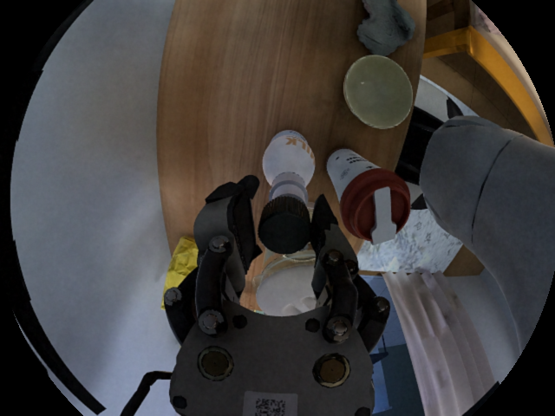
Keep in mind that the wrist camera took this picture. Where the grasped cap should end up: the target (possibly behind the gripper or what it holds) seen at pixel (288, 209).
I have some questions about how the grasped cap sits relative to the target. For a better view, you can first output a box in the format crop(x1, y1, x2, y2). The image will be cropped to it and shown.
crop(240, 160, 340, 260)
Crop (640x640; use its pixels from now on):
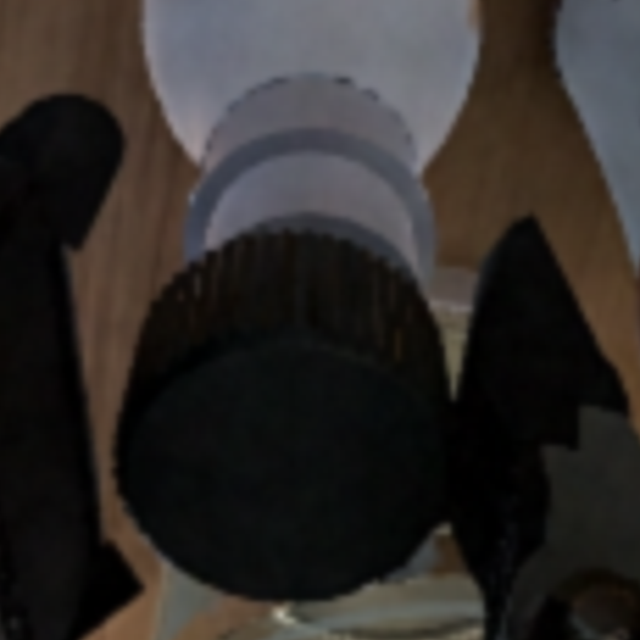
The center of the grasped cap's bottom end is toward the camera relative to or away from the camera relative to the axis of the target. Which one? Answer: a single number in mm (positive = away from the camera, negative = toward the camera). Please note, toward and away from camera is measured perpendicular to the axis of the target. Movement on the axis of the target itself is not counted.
-3
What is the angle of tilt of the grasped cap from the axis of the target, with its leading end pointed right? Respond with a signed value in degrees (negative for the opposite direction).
0.0
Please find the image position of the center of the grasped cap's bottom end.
(290,368)
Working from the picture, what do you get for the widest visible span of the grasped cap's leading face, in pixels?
309 px
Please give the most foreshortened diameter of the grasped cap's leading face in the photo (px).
262 px
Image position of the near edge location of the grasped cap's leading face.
(293,228)
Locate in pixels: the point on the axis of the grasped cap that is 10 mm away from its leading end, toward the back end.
(288,424)
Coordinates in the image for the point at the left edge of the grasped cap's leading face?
(136,364)
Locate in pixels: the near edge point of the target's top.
(312,212)
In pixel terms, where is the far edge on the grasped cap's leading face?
(287,492)
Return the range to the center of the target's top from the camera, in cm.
14.2 cm
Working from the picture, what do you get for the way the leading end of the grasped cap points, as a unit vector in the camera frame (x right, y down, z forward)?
[0.05, -0.48, 0.87]
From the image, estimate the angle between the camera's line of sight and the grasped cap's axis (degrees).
31.8 degrees
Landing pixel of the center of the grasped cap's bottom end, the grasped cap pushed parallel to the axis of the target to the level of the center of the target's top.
(293,294)
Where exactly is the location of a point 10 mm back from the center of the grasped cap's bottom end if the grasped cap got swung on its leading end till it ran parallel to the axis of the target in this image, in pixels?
(288,424)
